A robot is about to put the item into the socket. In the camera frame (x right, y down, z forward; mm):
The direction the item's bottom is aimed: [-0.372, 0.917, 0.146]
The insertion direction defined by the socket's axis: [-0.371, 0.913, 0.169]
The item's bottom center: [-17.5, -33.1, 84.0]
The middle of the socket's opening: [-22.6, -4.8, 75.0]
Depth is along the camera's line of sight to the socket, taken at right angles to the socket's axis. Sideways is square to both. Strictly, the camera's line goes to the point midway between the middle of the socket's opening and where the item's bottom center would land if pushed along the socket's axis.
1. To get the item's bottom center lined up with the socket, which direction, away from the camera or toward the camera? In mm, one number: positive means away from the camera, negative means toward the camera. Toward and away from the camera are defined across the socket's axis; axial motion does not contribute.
-14.7

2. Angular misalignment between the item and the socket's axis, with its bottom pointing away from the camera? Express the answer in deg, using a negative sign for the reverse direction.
-1

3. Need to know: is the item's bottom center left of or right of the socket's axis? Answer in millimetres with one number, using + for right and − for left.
-1.5

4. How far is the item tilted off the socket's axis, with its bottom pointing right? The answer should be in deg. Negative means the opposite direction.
0
